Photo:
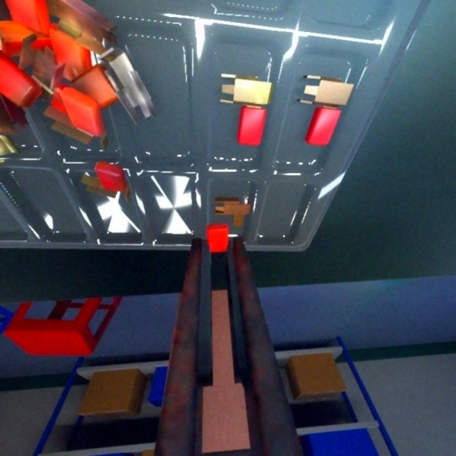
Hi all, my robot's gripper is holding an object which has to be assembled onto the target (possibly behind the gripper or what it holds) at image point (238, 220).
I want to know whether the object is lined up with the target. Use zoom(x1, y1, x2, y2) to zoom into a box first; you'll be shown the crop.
zoom(170, 170, 270, 270)
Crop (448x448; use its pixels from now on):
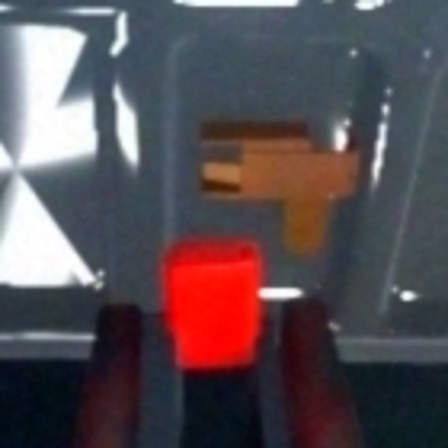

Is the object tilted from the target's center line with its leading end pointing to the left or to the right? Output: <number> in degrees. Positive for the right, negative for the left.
-1

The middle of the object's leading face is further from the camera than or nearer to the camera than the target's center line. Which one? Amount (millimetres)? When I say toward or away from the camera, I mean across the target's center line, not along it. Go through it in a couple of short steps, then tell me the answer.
Leading end at (212, 291), target at (304, 224)
Gap along the axis ≈ 13.7 mm
Pushed straight on, it lands at (209, 203)
Its miss has a component of 31.7 px nearer to the camera
Scale that way ≈ 7.74 px/mm
Offset = 31.7 / 7.74 = 4.1 mm
=> 4.1 mm nearer

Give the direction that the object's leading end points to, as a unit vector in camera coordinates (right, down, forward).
[-0.08, -0.53, 0.84]

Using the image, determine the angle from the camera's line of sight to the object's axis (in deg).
34

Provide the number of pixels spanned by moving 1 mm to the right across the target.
9.5
